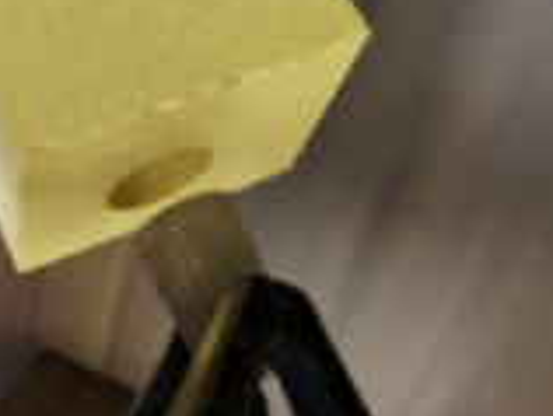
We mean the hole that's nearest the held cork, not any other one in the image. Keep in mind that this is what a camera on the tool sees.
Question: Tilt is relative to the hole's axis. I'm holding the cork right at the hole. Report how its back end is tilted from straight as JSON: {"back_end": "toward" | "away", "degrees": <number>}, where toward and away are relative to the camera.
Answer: {"back_end": "toward", "degrees": 5}
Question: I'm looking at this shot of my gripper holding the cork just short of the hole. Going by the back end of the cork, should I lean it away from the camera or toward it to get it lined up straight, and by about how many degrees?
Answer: Away from the camera, 5°
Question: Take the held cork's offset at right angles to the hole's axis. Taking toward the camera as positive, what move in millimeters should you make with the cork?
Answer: -13 mm
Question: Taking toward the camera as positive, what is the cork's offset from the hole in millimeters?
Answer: 13 mm
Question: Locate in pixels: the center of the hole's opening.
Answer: (160, 179)
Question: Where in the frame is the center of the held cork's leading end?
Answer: (182, 222)
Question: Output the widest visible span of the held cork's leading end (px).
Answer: 116 px
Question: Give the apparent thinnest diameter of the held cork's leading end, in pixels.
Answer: 41 px
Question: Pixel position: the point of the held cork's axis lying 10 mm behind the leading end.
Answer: (206, 270)
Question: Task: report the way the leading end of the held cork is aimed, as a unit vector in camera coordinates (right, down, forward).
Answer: [-0.41, -0.77, 0.48]
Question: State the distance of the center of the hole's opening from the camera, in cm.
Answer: 17.5 cm
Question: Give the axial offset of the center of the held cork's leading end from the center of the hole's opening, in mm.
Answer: 14 mm
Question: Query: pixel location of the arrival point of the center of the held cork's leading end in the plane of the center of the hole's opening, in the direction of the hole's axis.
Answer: (150, 159)
